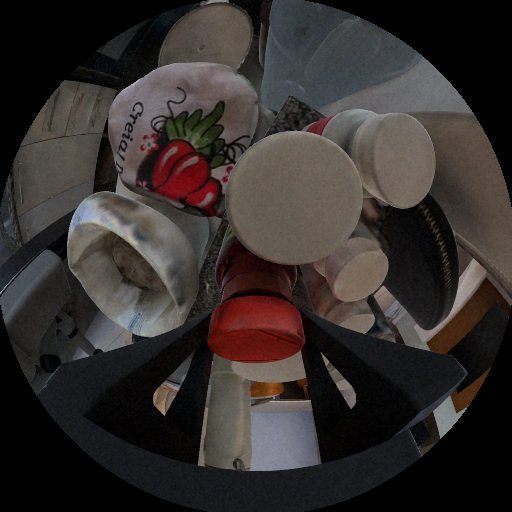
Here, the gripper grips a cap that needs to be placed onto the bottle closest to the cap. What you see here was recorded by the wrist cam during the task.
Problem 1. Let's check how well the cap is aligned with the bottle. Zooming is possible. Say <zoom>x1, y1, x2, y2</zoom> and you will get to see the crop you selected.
<zoom>160, 230, 320, 390</zoom>
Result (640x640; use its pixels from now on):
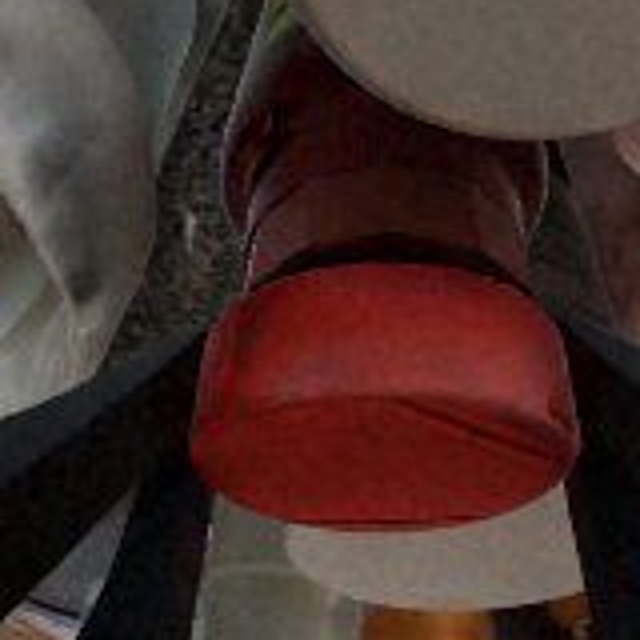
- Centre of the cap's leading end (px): x=384, y=368
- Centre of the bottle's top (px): x=388, y=341
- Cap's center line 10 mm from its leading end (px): x=385, y=436
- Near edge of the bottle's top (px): x=387, y=233
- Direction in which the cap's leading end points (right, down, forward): [-0.01, -0.63, 0.78]
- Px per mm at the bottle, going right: 7.4
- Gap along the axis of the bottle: 4.6 mm
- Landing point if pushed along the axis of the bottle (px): x=383, y=341

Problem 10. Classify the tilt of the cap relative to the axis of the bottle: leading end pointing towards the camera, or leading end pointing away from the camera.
Towards

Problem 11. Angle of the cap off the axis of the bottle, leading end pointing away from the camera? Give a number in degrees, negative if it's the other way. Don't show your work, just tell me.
-5
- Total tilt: 5 degrees
